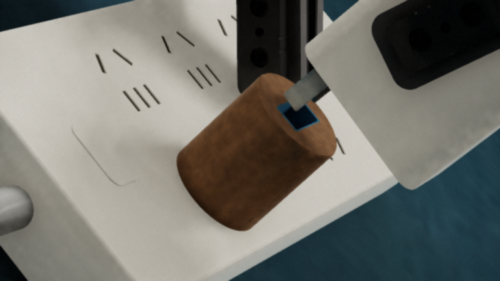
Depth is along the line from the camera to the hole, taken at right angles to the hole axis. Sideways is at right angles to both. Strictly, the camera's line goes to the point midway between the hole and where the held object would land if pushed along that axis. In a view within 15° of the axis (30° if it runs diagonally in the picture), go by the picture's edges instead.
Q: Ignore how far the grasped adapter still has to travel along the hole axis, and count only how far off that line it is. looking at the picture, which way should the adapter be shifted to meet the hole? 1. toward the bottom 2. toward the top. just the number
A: 1
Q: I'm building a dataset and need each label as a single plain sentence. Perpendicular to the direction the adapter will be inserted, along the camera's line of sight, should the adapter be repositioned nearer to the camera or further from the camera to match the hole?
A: It should be repositioned further from the camera.
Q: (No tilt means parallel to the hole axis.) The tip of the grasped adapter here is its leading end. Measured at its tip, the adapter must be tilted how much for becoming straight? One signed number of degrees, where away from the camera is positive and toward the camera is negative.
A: -3°
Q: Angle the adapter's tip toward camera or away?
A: toward
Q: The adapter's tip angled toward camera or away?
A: away
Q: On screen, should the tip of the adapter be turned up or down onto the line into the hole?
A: down
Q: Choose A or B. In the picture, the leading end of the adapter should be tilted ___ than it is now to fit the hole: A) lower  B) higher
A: A
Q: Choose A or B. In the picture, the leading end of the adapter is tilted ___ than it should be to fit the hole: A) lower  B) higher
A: B
